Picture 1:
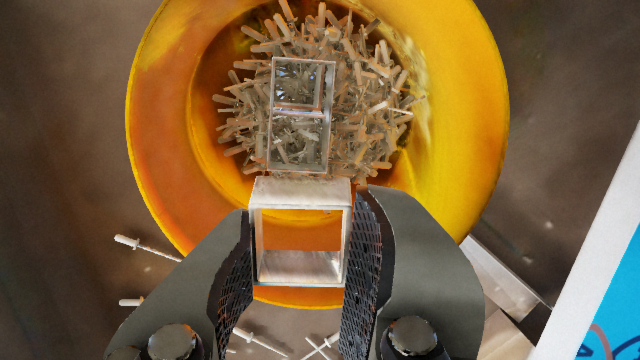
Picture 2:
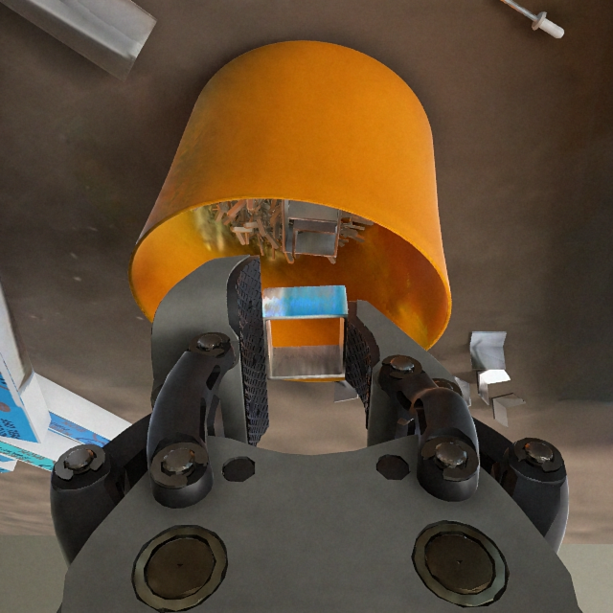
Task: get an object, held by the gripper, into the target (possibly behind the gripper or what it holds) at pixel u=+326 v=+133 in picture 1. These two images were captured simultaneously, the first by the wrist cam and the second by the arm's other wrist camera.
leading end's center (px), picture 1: (302, 217)
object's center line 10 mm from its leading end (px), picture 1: (300, 238)
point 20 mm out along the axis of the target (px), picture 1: (335, 142)
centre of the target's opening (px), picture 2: (288, 311)
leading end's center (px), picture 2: (305, 319)
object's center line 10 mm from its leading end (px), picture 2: (305, 340)
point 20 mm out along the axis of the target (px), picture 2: (282, 358)
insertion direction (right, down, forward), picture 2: [0.09, -0.83, 0.56]
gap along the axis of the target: 17 mm
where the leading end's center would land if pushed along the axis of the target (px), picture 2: (309, 278)
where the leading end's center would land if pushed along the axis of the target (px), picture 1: (298, 201)
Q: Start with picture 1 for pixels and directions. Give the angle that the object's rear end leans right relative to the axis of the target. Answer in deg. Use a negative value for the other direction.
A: -7
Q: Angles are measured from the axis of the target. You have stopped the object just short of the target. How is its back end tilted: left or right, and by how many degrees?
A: Left, 7°
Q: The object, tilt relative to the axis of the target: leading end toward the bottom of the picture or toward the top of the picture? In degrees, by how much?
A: up, 17°
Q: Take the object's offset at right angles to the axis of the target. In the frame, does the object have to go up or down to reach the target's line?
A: It has to go up in the frame.
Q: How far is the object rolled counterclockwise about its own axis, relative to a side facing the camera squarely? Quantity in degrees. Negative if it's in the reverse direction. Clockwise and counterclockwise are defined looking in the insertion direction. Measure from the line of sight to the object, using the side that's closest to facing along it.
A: 3
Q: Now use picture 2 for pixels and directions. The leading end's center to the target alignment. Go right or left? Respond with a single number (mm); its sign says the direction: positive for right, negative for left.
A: -6
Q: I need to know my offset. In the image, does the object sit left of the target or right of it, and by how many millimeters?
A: Right of it, 6 mm
